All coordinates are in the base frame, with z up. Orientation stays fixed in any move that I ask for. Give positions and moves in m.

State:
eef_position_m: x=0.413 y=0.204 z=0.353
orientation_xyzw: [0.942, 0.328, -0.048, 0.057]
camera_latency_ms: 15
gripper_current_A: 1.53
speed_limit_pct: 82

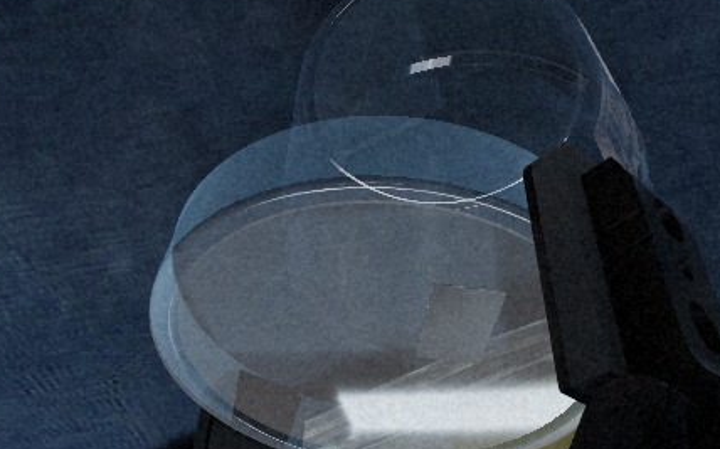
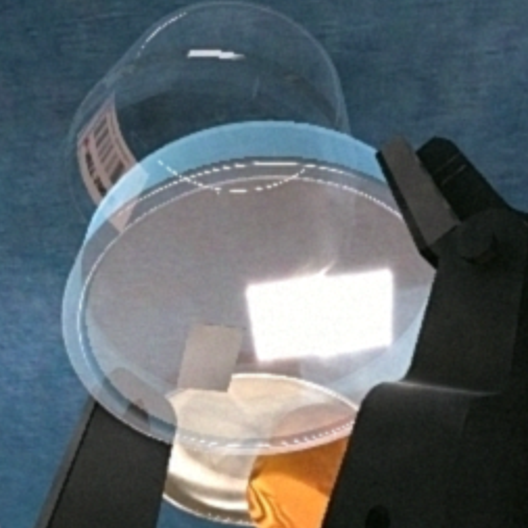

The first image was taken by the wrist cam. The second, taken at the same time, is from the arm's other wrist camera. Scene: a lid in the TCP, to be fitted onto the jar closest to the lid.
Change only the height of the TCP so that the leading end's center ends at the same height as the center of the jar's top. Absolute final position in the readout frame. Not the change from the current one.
x=0.413 y=0.204 z=0.338
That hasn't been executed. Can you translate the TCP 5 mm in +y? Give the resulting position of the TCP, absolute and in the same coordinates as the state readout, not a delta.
x=0.413 y=0.209 z=0.353
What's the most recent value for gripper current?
1.53 A
